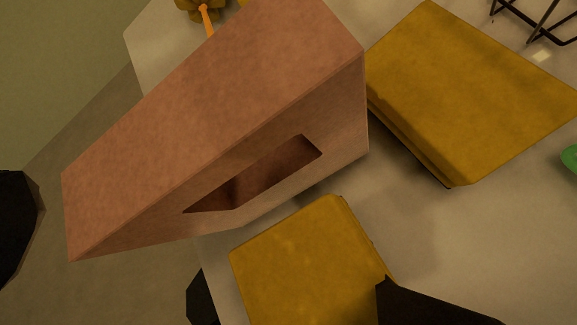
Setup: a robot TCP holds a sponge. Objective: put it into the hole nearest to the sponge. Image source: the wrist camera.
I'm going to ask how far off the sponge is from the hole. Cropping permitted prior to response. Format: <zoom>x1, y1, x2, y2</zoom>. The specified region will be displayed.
<zoom>140, 30, 430, 320</zoom>
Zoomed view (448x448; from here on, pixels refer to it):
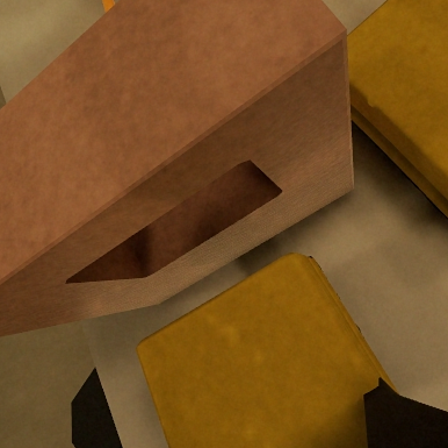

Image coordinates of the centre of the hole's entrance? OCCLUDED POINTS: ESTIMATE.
[184, 233]

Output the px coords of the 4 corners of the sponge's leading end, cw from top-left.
[132, 343], [291, 246], [312, 255], [190, 327]

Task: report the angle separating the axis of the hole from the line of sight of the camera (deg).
72°

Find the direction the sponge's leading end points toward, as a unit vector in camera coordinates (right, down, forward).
[-0.44, -0.81, 0.38]

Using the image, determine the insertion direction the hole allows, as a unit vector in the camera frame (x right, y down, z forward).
[-0.44, -0.84, 0.33]

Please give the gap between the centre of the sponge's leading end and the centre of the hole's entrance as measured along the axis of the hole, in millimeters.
22.1 mm

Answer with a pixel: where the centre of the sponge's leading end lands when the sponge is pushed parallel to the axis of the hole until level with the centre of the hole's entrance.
[205, 243]

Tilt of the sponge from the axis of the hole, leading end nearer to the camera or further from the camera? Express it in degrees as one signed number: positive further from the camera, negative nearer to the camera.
+3

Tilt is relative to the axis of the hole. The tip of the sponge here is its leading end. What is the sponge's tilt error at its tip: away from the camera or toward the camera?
The tip is off by 3° away from the camera.

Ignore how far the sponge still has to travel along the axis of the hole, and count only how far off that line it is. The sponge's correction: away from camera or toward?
Toward the camera.

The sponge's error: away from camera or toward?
Away from the camera.
